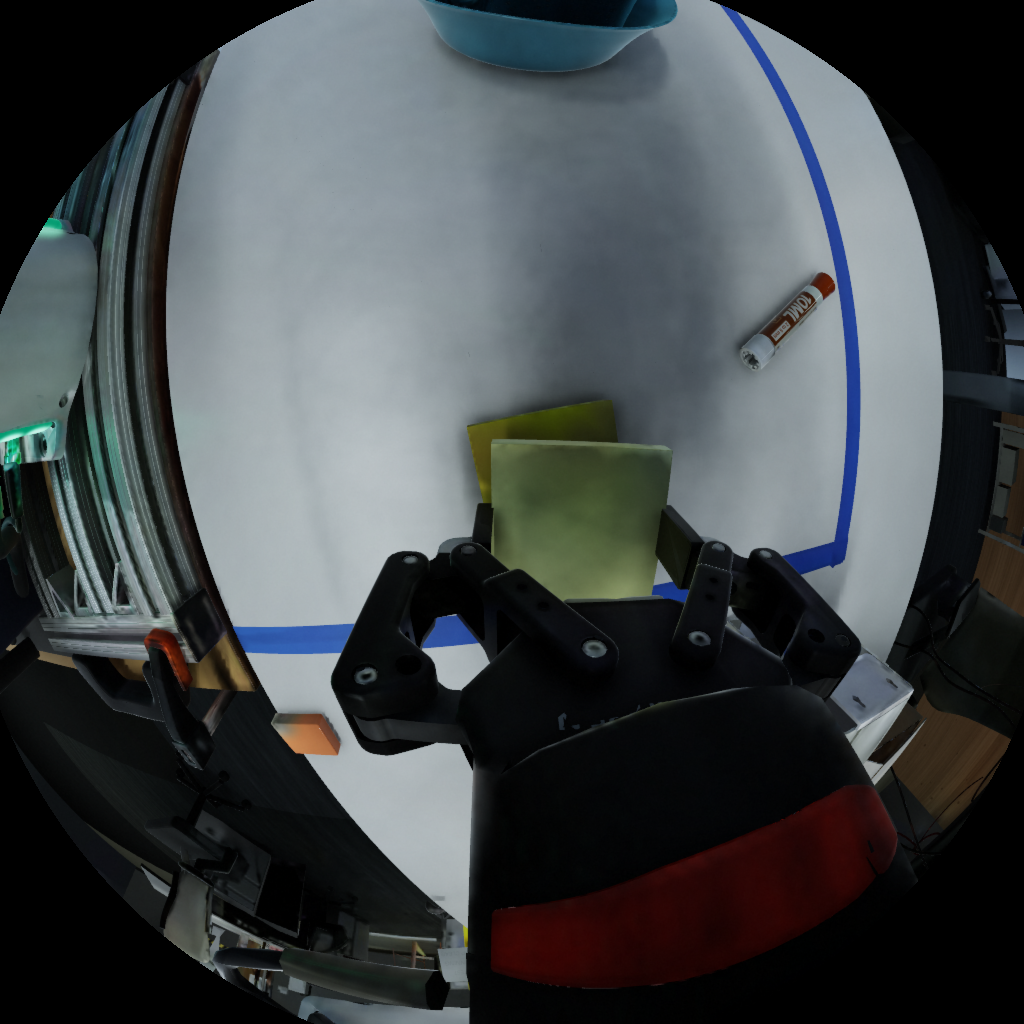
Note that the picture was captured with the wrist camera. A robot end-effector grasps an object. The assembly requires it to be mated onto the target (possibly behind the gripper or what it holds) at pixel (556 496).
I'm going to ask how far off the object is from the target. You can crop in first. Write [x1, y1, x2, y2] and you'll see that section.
[350, 340, 710, 700]
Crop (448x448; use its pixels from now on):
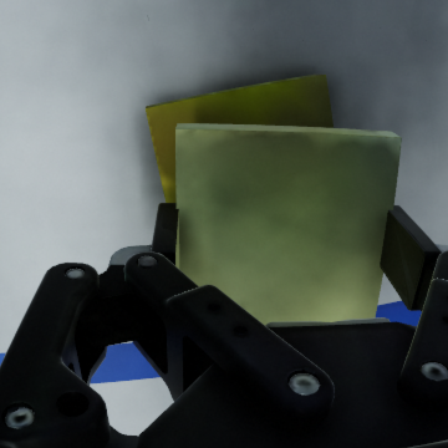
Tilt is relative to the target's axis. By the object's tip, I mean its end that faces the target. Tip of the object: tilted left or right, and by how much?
Right by 5°
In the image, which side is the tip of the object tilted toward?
Right
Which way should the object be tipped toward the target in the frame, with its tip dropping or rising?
dropping
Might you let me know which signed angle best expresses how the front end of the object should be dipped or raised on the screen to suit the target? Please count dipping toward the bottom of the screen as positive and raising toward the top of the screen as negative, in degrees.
+3°
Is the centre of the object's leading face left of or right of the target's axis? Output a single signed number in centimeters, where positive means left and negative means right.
-0.32
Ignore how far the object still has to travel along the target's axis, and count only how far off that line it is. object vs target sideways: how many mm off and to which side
3.2 mm, right
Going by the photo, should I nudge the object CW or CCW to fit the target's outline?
Nudge it 12° CCW.
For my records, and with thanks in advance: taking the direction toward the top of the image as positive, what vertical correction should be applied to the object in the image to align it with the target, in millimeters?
+5.0 mm
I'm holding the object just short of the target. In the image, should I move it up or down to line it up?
up
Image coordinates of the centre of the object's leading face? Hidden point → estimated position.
(283, 229)
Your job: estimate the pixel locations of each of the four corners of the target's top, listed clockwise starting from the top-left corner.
(143, 107), (326, 73), (349, 269), (189, 308)
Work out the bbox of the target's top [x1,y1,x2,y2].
[143, 73, 349, 308]
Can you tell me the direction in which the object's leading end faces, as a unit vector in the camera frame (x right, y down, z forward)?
[-0.01, -0.34, 0.94]
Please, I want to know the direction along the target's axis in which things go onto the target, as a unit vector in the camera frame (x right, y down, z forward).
[-0.10, -0.29, 0.95]
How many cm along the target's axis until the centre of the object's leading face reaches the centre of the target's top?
3.14 cm
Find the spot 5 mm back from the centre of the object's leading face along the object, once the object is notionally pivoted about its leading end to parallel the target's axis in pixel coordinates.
(286, 234)
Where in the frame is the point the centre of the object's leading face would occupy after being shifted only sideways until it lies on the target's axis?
(275, 216)
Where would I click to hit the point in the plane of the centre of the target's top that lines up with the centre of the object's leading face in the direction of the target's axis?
(263, 206)
